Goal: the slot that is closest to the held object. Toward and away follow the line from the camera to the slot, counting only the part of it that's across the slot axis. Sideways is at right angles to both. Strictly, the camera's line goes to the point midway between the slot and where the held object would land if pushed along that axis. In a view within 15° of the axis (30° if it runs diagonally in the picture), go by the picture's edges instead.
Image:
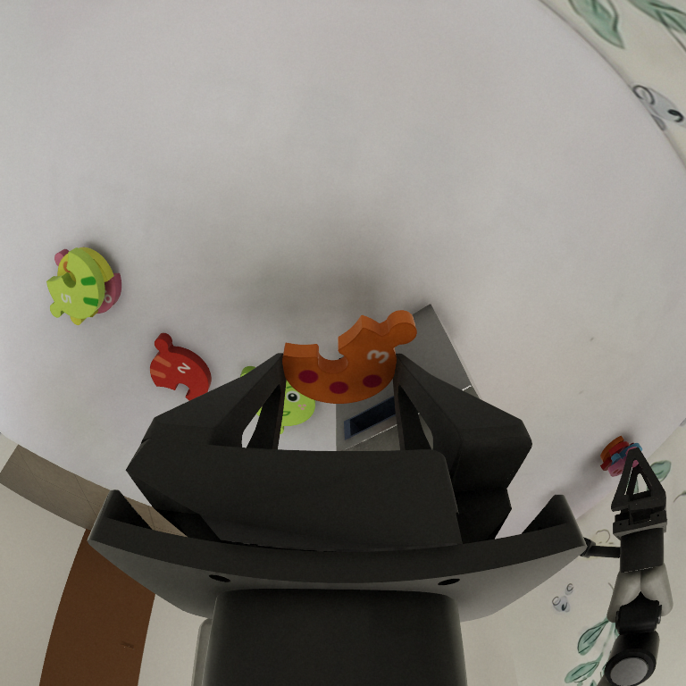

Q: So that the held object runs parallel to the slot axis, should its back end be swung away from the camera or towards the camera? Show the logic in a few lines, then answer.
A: If it were straight, the held object would be seen about 53° from end-on
It's seen about 47° from end-on
Its back end leans 53 - 47 = 6° towards the camera, so its leading end points away from the camera
=> Away

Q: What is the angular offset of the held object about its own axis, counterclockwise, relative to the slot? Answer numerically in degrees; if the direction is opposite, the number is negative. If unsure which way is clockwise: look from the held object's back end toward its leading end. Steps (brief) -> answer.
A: Across its leading end, its midline runs from [355, 397] to [384, 384]
Matched to the slot, that would run from [355, 398] to [384, 382]
So it's rolled about 5° clockwise
=> -5
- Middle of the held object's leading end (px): [369, 391]
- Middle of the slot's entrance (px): [386, 409]
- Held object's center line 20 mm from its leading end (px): [345, 368]
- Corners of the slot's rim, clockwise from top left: [349, 419], [423, 380], [428, 396], [350, 436]
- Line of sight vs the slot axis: 49°
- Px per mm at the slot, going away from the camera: 1.3
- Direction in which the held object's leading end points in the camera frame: [0.58, 0.60, 0.56]
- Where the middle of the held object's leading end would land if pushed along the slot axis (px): [386, 409]
